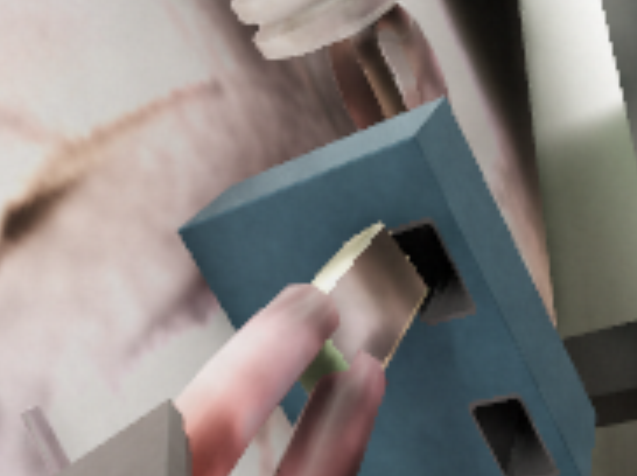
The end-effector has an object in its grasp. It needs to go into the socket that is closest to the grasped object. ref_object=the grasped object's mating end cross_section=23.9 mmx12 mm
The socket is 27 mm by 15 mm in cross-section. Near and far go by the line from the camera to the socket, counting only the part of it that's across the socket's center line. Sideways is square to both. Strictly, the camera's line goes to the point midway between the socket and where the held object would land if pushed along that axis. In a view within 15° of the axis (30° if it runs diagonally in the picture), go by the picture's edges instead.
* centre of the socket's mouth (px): (427, 273)
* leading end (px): (387, 261)
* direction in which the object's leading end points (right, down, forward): [0.26, -0.37, 0.89]
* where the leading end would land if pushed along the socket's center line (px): (397, 244)
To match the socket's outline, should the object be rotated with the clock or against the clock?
with
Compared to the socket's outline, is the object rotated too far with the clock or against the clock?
against
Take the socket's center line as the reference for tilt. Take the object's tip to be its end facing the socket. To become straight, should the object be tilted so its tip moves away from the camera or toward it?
It should be tilted so its tip moves toward the camera.
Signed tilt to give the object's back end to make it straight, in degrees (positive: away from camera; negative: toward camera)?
+3°
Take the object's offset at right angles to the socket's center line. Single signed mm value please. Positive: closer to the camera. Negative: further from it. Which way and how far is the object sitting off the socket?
3
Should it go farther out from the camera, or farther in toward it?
Farther out from the camera, 3 mm.
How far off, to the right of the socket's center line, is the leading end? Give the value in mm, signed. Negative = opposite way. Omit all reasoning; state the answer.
-11
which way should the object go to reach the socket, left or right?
right
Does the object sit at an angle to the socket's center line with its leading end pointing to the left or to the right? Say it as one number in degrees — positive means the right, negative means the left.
-2
